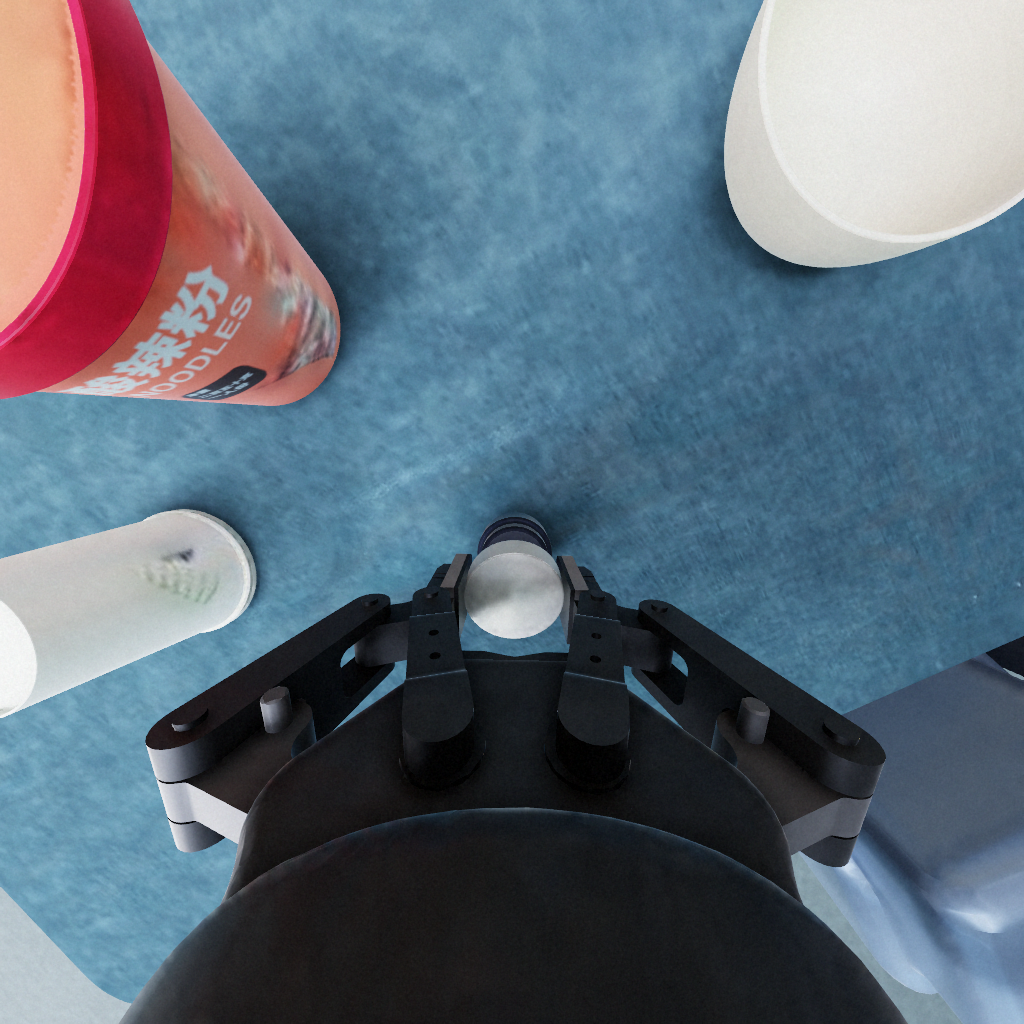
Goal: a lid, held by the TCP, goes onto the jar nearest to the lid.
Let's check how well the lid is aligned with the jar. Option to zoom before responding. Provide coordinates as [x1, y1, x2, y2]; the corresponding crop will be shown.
[420, 490, 600, 670]
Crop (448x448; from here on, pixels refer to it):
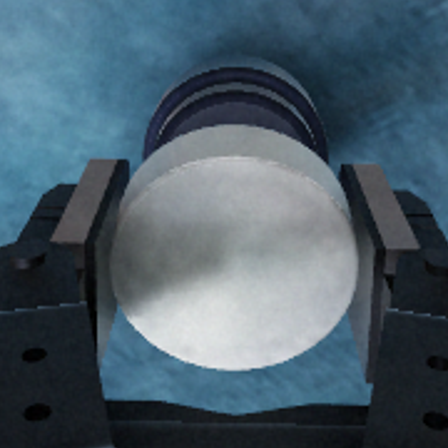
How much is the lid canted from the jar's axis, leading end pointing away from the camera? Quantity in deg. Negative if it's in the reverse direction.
-11.4
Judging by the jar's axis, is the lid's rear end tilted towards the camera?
no
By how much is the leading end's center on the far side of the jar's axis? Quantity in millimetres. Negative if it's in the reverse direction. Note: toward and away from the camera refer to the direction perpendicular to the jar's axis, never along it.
2
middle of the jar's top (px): (235, 176)
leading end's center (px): (234, 228)
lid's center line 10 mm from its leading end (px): (234, 261)
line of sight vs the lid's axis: 32.0°
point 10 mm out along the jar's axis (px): (235, 192)
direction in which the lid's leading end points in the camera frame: [0.01, -0.35, 0.94]
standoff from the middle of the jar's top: 23 mm
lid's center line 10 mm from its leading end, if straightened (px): (234, 250)
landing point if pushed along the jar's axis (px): (234, 186)
